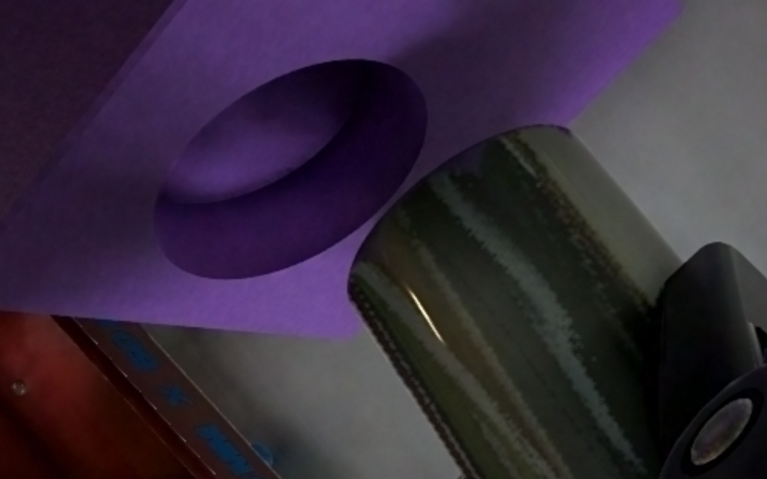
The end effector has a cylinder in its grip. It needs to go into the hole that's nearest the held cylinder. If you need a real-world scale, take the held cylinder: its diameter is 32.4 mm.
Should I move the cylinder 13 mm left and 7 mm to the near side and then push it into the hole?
Yes. It's already straight, so go ahead.

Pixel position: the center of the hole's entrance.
(299, 179)

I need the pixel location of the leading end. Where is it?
(467, 226)

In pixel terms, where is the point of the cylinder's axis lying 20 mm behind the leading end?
(568, 361)

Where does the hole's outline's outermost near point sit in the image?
(232, 102)

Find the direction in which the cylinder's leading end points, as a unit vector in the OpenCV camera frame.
[-0.55, -0.76, 0.35]

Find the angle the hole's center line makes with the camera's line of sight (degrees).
56 deg

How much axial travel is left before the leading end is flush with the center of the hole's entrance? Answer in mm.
14 mm

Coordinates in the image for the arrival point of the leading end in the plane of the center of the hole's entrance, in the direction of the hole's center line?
(405, 143)
